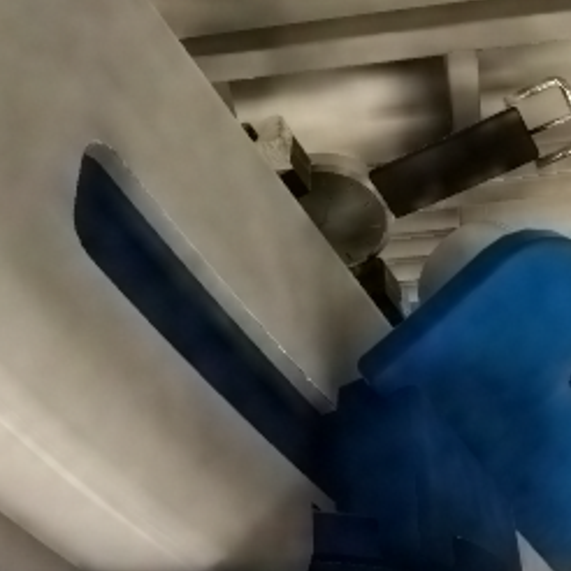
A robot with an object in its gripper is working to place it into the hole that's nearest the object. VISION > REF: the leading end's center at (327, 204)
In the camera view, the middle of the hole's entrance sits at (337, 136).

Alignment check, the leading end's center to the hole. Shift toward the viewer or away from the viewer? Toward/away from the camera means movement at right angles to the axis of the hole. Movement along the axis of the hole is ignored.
Toward
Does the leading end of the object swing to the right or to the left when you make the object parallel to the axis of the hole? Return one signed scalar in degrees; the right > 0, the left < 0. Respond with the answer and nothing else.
-2
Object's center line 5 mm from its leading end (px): (325, 216)
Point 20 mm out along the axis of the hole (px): (333, 173)
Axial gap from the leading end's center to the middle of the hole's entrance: 3.1 cm
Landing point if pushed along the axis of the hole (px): (334, 142)
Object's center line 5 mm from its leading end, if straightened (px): (326, 215)
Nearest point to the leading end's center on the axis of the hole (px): (330, 197)
